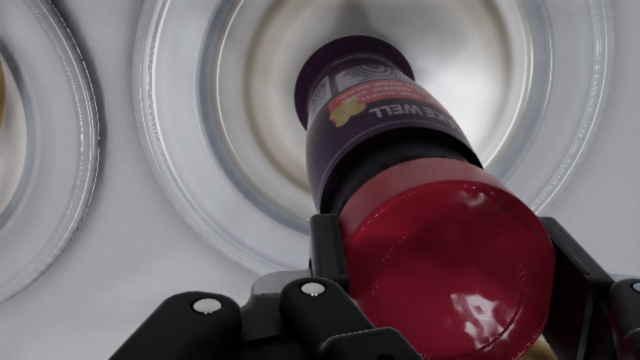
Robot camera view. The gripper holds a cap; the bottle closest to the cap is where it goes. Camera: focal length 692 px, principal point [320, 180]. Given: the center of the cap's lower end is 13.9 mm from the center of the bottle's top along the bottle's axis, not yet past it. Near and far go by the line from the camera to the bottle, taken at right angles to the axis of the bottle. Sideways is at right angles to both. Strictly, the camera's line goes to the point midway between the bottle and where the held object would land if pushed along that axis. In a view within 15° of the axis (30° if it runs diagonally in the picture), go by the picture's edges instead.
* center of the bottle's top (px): [414, 227]
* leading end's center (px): [429, 255]
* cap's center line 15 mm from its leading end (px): [442, 280]
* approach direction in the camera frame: [-0.10, -0.44, 0.89]
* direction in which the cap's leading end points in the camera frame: [-0.05, -0.28, 0.96]
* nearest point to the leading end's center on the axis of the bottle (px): [427, 255]
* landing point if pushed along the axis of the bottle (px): [416, 226]
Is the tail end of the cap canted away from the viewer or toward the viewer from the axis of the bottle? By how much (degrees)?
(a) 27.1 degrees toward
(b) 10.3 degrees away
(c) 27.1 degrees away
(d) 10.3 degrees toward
d
